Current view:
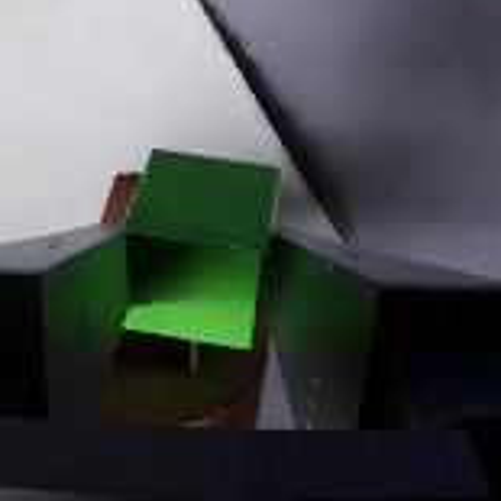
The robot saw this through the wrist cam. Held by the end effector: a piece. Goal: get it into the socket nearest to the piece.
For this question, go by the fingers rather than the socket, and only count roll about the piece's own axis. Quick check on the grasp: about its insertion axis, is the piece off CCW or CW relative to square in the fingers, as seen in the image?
CW
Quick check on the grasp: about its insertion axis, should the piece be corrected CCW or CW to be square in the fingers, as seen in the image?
CCW
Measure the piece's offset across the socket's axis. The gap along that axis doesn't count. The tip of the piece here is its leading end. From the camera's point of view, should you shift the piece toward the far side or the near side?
The far side
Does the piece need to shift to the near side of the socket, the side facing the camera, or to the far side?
far
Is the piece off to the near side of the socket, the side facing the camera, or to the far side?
near
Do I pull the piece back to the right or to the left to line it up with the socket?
left
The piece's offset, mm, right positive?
14.6 mm
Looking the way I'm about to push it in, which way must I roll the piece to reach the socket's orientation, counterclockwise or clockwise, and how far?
Counterclockwise, 11.4°.
